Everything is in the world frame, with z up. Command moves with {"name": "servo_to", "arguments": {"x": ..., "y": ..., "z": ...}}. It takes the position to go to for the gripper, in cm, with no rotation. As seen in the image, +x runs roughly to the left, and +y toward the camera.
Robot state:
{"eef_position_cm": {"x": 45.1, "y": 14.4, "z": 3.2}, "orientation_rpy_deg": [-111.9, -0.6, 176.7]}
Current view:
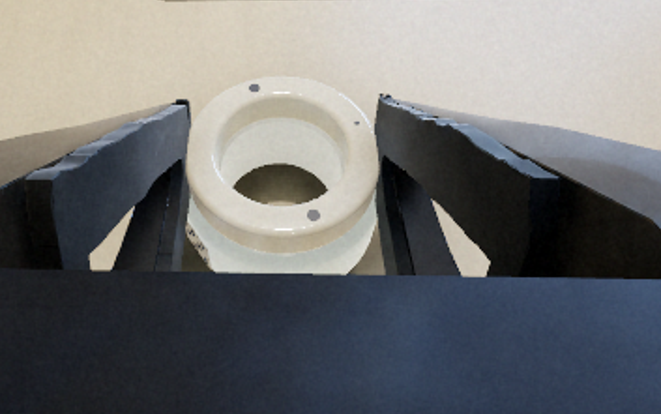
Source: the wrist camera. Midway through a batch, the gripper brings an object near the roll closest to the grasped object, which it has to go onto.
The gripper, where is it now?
{"x": 45.1, "y": 14.4, "z": 3.2}
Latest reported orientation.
[-111.9, -0.6, 176.7]
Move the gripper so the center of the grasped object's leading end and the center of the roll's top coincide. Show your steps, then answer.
Now at {"x": 45.1, "y": 14.4, "z": 3.2}
Move by {"x": 0.0, "y": -0.2, "z": -0.3}
x: 45.1 + 0.0 = 45.1
y: 14.4 - 0.2 = 14.2
z: 3.2 - 0.3 = 2.9
Answer: {"name": "servo_to", "arguments": {"x": 45.1, "y": 14.2, "z": 2.9}}
